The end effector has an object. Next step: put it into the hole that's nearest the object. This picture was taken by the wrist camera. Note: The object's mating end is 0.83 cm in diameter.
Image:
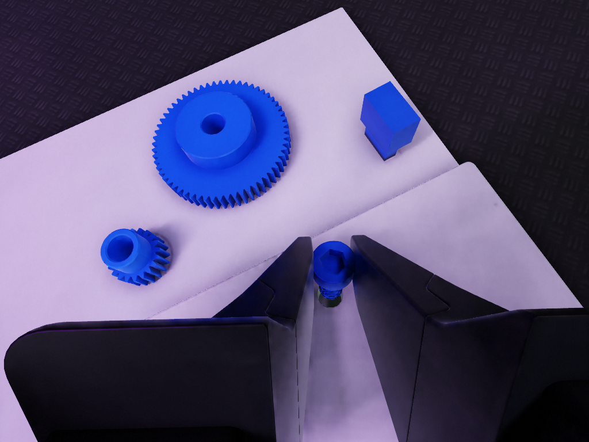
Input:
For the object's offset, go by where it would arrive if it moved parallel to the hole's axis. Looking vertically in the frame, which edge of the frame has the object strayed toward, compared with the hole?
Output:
The top edge
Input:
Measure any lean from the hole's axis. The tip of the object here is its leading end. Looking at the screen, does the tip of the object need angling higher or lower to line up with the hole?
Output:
Higher
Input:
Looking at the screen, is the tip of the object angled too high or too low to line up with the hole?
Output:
Too low
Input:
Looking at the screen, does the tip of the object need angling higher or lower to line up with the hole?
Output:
Higher
